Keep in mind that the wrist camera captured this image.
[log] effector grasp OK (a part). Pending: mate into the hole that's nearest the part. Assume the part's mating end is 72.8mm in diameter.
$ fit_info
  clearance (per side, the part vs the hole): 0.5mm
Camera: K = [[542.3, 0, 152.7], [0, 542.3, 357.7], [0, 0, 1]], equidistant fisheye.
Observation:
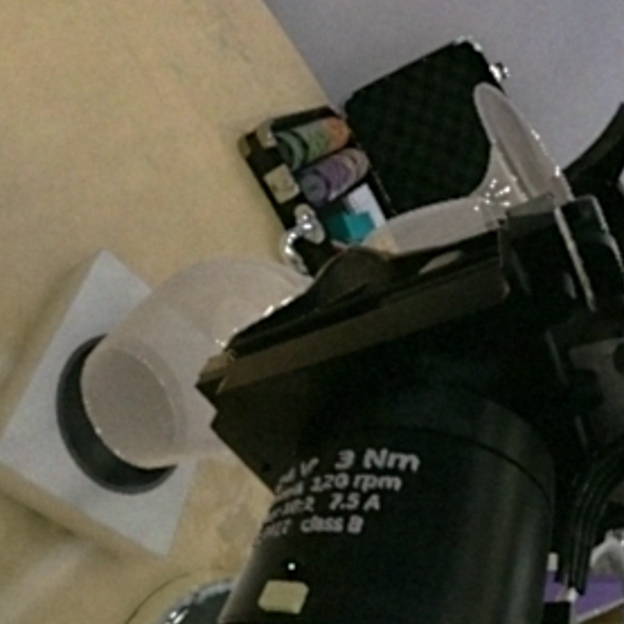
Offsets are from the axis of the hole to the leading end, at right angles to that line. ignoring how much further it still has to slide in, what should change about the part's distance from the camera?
make it farther

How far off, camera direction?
3.6 mm too close to the camera.

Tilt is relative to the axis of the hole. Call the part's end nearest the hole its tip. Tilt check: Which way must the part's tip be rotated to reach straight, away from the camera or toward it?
The tip must be rotated 12° away from the camera.

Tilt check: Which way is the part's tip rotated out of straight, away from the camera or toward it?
The tip is rotated 12° toward the camera.

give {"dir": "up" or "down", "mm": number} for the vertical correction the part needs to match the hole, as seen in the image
{"dir": "down", "mm": 2.7}

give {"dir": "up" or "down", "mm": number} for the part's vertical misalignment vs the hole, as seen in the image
{"dir": "up", "mm": 2.7}
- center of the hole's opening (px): (127, 412)
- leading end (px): (132, 405)
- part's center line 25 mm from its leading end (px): (171, 383)
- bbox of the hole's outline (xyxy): [61, 340, 182, 488]
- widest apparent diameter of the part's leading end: 132 px
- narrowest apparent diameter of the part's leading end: 82 px
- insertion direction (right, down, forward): [-0.64, 0.26, 0.73]
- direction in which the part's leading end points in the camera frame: [-0.71, 0.43, 0.56]
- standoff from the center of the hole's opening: 9.8 mm
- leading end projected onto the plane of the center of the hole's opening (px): (120, 408)
